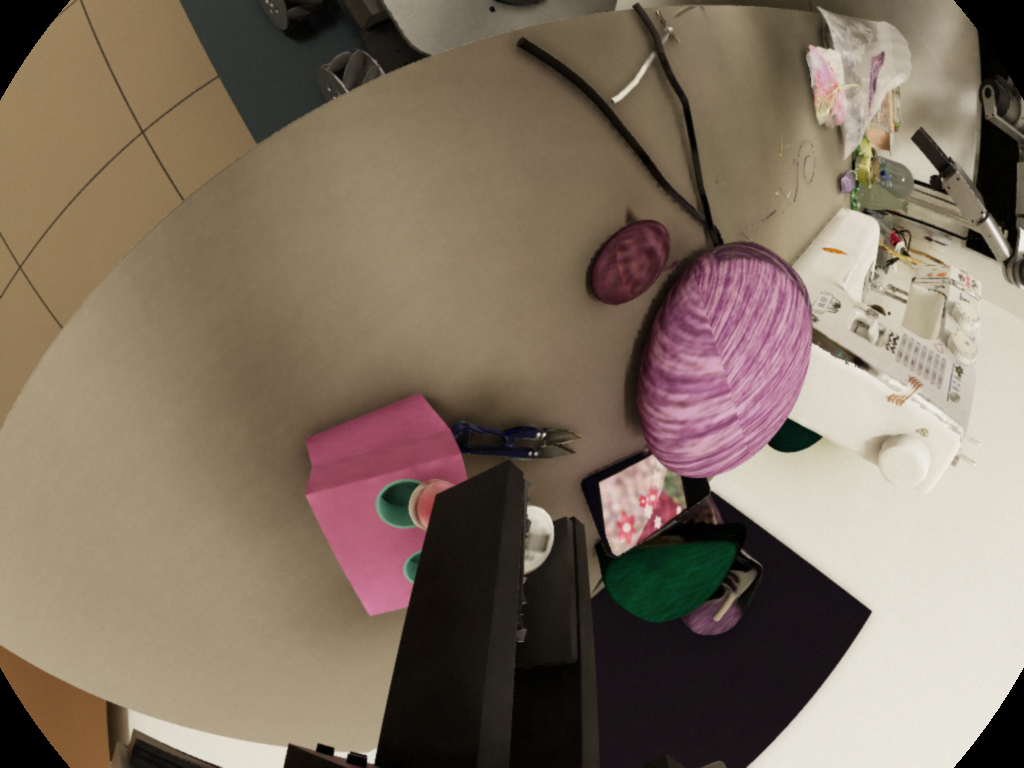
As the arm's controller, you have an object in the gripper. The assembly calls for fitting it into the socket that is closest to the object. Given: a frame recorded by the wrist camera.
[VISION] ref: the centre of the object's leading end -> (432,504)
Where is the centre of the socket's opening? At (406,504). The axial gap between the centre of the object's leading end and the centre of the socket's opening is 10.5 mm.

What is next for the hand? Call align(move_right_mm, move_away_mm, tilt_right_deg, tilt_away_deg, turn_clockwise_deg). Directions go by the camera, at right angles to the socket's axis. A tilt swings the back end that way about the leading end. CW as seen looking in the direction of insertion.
align(-10.6, 4.7, -22, 16, 0)
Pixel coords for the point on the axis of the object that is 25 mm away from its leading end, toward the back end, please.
(466,518)
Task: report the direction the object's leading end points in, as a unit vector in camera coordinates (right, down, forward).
[-0.62, 0.06, 0.78]
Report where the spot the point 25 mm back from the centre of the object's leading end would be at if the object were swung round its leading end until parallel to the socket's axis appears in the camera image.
(443,543)
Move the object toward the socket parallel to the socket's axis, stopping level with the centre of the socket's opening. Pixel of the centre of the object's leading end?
(429,490)
